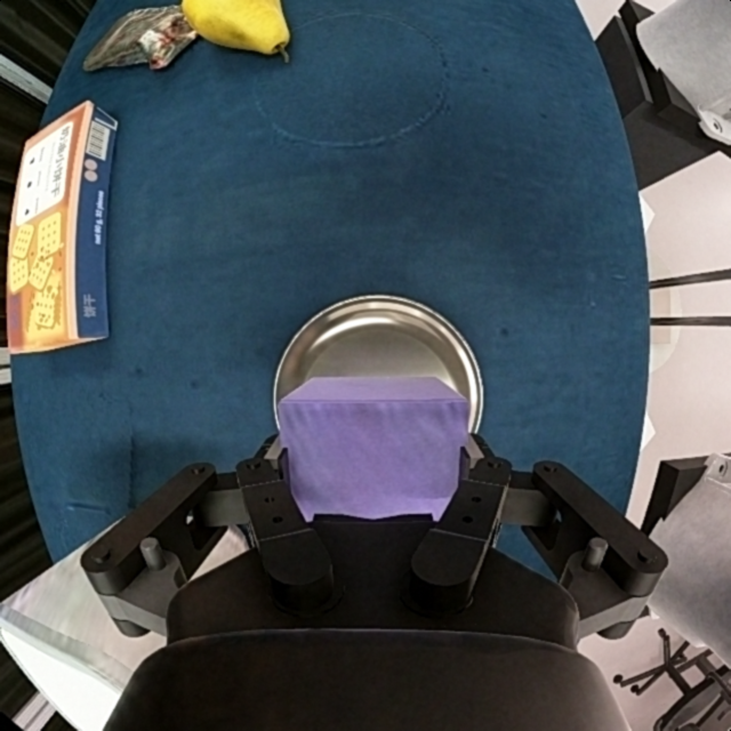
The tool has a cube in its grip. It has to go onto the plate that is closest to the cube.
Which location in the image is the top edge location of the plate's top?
(378, 317)
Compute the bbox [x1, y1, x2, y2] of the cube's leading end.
[311, 376, 438, 496]
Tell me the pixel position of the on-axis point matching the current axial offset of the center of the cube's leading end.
(378, 415)
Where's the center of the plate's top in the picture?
(378, 408)
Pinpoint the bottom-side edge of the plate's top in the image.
(377, 489)
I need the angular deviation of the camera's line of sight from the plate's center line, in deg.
12
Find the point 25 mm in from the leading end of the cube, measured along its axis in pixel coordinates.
(375, 455)
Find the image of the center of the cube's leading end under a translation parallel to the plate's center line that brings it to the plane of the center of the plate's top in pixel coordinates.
(375, 430)
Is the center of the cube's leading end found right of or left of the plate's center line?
left
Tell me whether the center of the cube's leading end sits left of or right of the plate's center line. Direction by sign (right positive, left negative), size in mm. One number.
-2
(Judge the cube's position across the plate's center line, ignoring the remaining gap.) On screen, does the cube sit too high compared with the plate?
No
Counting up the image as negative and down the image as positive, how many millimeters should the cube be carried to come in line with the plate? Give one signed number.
-14 mm
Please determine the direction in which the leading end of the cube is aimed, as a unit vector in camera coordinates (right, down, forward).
[0.02, -0.09, 1.00]
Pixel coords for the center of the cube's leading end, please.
(375, 440)
